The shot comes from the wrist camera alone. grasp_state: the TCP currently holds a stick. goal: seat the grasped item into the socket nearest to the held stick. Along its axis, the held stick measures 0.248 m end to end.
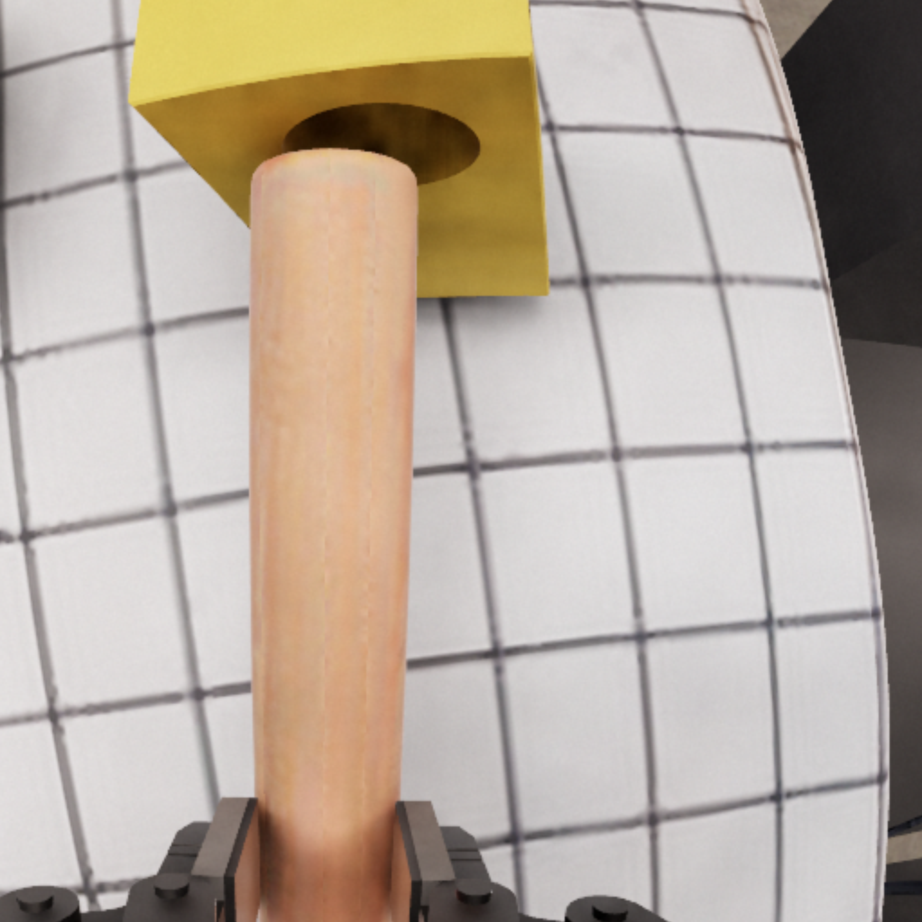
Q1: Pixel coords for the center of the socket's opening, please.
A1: [381, 149]

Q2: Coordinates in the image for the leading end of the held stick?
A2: [333, 164]

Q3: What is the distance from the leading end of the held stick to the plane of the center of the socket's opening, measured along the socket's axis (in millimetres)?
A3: 3.7 mm

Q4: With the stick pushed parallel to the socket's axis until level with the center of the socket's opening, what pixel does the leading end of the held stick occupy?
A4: [333, 146]

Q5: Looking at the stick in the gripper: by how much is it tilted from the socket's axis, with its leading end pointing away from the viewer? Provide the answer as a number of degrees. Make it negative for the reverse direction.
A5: -12

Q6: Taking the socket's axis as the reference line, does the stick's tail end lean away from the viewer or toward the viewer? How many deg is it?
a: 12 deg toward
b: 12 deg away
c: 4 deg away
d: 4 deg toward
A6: b
